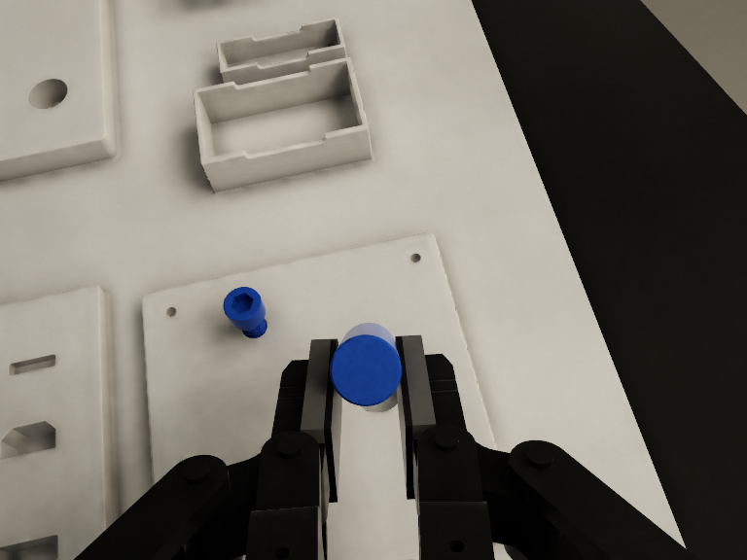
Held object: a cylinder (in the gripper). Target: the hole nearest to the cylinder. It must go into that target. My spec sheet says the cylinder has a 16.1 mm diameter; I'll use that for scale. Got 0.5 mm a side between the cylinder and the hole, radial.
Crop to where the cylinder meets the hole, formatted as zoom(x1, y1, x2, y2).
zoom(220, 160, 530, 470)
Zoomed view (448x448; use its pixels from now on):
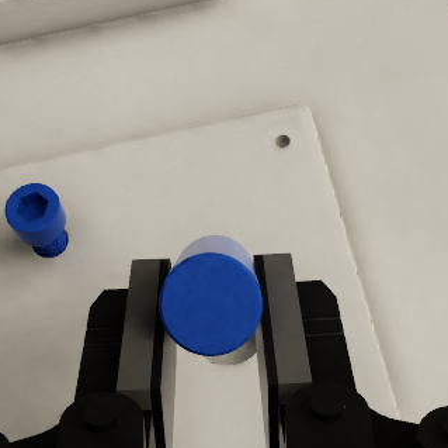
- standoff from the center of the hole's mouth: 35.9 mm
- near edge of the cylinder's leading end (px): [223, 314]
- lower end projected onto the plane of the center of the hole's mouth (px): [227, 335]
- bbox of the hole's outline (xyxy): [190, 293, 264, 365]
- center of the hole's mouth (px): [227, 328]

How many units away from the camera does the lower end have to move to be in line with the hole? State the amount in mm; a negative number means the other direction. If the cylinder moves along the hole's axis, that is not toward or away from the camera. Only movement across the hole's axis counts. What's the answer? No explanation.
1.6

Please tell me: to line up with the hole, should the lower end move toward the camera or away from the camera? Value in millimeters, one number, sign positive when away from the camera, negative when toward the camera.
1.6

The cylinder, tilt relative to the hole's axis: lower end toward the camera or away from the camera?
away
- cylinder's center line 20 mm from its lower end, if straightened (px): [206, 233]
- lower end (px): [214, 275]
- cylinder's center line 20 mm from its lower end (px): [213, 285]
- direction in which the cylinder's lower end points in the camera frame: [0.01, 0.00, 1.00]
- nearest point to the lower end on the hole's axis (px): [214, 267]
